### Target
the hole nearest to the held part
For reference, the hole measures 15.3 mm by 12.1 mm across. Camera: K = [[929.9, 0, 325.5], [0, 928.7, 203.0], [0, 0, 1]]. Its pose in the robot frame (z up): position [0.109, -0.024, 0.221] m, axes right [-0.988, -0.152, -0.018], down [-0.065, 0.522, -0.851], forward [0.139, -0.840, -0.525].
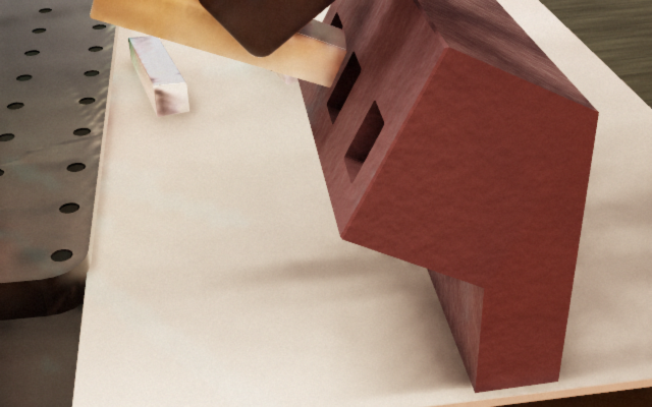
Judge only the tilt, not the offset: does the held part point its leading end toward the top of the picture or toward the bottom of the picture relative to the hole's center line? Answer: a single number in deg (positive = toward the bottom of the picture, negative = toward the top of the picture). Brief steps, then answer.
Leading end at [338, 59]
30 mm back along its center line: [216, 21]
If it were straight, that would be at [220, 10]
The difference has a component of 11.1 px toward the bottom of the picture
At about 4.45 px/mm, that's 11.1 / 4.45 = 2.5 mm
Its rear end leans asin(2.5 / 30) = 5° that way, so its leading end points toward the top of the picture
Answer: -5
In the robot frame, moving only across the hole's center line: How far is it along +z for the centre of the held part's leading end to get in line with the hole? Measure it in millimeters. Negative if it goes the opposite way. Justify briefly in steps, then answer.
Move toward the bottom of the picture ≈ 5.7 mm, along [0.33, 0.42, -0.84]
Move to the far side ≈ -1.5 mm, along [0.39, -0.87, -0.28]
z: 5.7 × -0.84 + -1.5 × -0.28 = -4.4 mm
Answer: -4.4
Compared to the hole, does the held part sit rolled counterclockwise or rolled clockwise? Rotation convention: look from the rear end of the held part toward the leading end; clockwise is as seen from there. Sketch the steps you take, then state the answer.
Across its leading end, its midline runs from [329, 78] to [347, 40]
Matched to the hole, that would run from [330, 80] to [347, 37]
So it's rolled about 13° clockwise
Answer: clockwise
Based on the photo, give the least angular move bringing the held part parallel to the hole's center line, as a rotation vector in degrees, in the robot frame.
[1, -5, 0]
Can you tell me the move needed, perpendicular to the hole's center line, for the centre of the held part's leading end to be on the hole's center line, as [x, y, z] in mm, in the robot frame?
[1.3, 3.7, -4.4]
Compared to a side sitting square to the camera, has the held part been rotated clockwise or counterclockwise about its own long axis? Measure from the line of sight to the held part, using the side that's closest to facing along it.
clockwise
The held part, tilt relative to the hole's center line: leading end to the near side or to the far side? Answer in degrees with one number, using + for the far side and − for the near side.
-2
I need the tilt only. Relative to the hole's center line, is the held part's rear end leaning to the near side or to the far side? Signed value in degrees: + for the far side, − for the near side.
2
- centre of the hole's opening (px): [343, 87]
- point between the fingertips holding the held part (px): [226, 8]
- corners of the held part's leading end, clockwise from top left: [346, 29], [349, 50], [330, 89], [328, 67]
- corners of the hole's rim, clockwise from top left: [353, 50], [362, 69], [332, 125], [326, 104]
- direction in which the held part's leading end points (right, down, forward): [0.93, 0.25, 0.28]
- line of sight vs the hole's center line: 73 deg
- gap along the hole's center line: 3.3 mm
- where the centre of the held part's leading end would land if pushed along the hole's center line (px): [350, 64]
